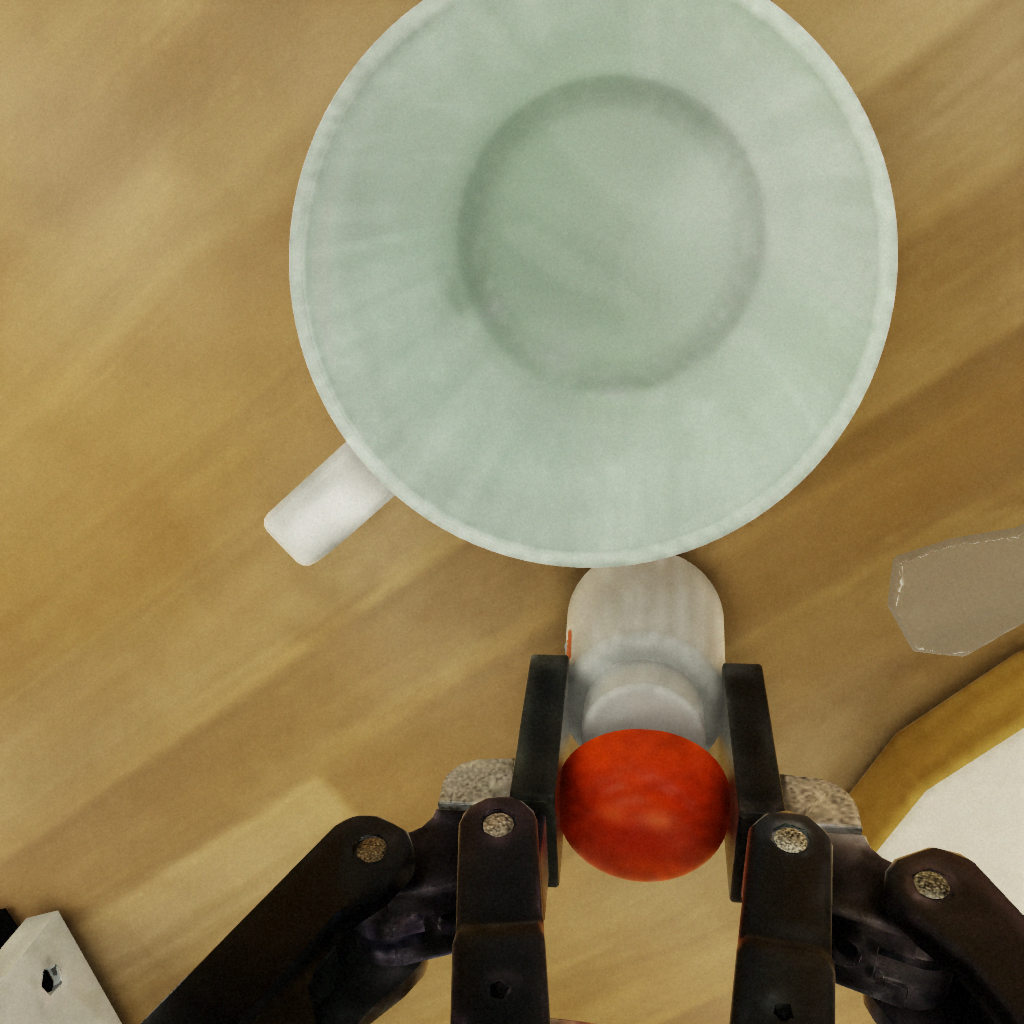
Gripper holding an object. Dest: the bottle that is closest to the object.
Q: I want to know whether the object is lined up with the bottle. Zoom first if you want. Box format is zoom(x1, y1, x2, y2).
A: zoom(480, 610, 790, 920)
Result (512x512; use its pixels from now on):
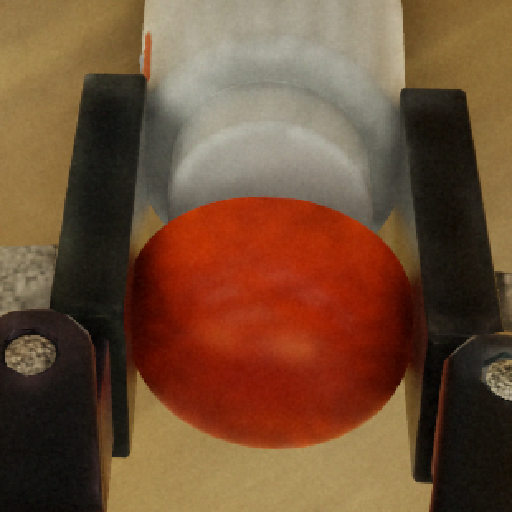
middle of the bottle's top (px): (268, 215)
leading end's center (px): (268, 297)
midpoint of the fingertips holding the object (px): (270, 144)
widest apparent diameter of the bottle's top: 208 px
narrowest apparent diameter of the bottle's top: 176 px
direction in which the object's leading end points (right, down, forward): [0.11, -0.52, 0.85]
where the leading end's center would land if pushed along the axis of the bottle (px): (268, 266)
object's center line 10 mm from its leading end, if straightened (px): (267, 356)
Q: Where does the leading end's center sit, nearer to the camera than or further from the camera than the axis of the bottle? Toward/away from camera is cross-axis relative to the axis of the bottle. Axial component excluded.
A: further
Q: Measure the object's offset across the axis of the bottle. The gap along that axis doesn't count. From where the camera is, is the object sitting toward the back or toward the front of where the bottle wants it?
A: back
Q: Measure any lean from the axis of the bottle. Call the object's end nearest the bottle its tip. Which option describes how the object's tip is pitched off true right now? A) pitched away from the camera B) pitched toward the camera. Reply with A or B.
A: B
